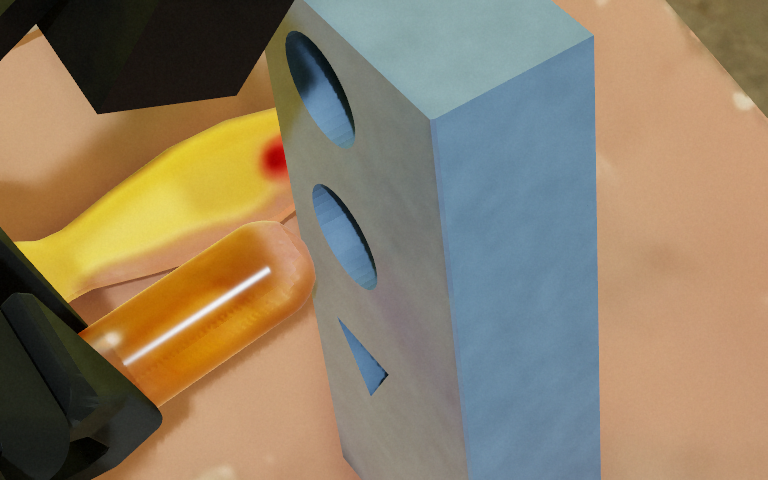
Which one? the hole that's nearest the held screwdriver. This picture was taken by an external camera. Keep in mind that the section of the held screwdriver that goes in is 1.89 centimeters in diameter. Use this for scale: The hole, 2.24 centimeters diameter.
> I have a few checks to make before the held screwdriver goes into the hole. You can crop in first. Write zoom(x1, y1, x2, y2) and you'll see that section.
zoom(90, 50, 520, 480)
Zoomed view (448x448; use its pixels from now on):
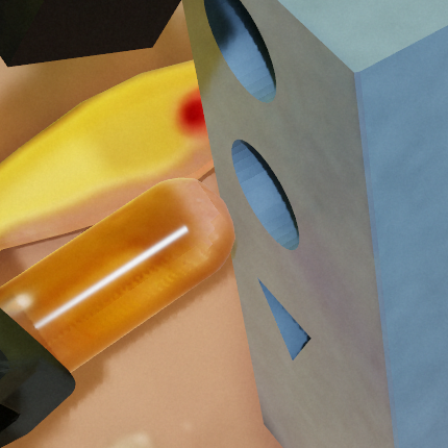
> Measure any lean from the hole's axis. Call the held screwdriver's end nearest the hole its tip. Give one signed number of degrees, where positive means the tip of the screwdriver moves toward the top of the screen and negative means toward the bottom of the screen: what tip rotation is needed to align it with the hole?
-6
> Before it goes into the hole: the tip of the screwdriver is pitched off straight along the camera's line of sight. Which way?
Toward the lens
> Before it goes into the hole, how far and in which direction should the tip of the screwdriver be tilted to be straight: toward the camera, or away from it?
15° away from the camera
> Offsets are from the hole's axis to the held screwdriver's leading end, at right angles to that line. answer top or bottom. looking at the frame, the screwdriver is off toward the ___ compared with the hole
top
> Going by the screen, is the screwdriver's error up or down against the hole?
The error is up on the screen.
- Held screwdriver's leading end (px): (224, 202)
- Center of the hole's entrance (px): (265, 195)
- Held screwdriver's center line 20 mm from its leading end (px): (130, 265)
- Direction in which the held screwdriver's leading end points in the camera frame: [0.83, -0.56, 0.07]
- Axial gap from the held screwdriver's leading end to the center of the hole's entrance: 7.7 mm
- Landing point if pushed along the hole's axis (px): (261, 182)
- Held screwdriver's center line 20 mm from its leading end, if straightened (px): (127, 254)
